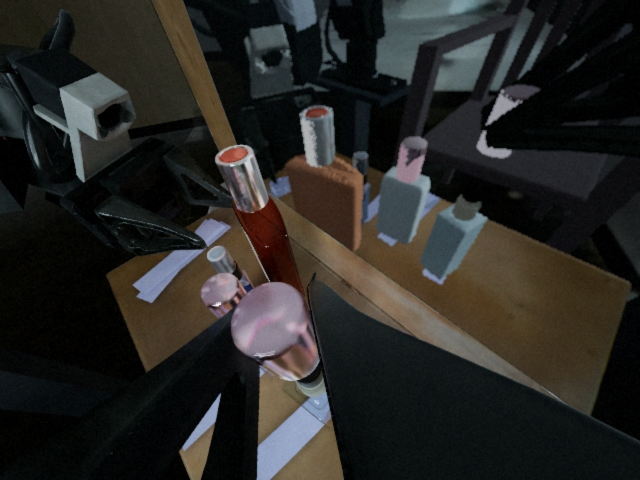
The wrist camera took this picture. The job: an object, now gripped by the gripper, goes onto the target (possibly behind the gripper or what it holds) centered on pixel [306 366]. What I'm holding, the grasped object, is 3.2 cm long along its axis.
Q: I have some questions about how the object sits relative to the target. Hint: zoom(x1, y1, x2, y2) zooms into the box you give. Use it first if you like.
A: zoom(230, 280, 360, 410)
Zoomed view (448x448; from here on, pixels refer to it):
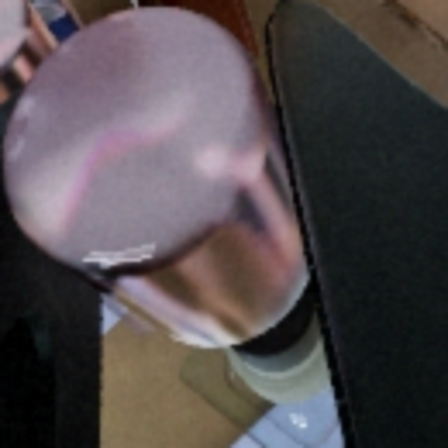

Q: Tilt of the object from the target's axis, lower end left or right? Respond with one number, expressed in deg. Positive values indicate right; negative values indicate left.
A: 2

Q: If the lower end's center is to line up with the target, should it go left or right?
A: right

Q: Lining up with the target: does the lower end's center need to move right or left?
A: right
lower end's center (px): (222, 235)
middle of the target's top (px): (264, 297)
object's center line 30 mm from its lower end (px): (130, 123)
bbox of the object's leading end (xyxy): [126, 138, 319, 347]
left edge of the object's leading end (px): (127, 239)
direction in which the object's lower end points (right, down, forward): [0.13, 0.61, 0.78]

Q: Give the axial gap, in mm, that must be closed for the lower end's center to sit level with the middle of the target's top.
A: Hard to tell from nearly end-on: about 22 to 35 mm. A look from the side would settle it.
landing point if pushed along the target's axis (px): (257, 297)
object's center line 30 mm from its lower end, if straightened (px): (149, 108)
